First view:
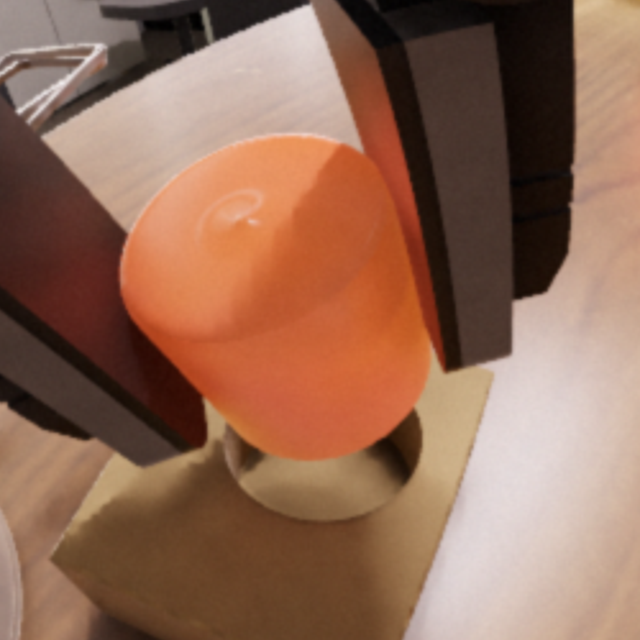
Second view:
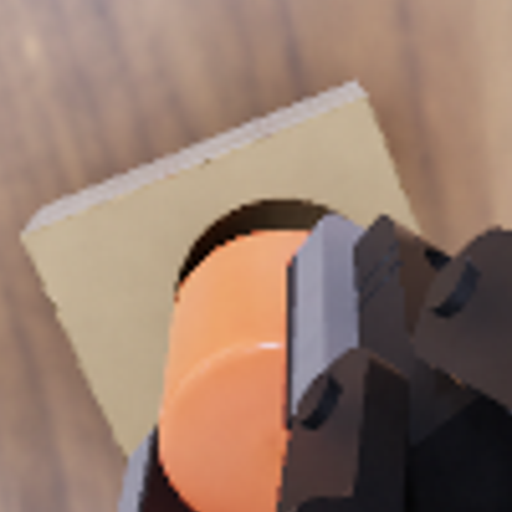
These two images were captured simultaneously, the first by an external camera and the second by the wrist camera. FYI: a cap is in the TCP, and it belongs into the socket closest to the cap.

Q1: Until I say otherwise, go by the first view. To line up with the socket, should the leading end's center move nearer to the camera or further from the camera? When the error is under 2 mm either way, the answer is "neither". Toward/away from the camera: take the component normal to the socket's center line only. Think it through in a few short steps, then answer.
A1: The first view: leading end at [319, 357], socket at [322, 432]
The second view: leading end at [285, 329], socket at [283, 304]
Let g be the gap along the axis, d the offset away from the first view's camera, and s the offset to the right in the first view
s ≈ 0.2 mm
In the first view it looks 9.1 mm out along the axis: 0.59 g + 0.81 d = 9.1
In the second view it looks 3.1 mm out along the axis: 0.23 g - 0.74 d - 0.64 s = 3.1
Solving: g = 15.0 mm, d = 0.3 mm
Final answer: neither
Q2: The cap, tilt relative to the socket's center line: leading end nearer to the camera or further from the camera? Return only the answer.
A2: further
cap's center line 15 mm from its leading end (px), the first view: [279, 284]
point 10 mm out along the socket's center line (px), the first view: [320, 386]
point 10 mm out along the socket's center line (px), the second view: [285, 322]
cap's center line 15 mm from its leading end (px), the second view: [283, 397]
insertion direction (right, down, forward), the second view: [-0.10, -0.23, 0.97]
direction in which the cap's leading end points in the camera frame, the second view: [-0.06, -0.50, 0.87]
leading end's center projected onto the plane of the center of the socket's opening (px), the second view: [282, 302]
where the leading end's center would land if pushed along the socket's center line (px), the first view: [323, 430]
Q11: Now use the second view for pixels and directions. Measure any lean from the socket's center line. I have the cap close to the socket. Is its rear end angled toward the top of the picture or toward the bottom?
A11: Bottom
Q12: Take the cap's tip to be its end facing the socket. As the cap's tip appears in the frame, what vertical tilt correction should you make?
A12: Tip tilted down
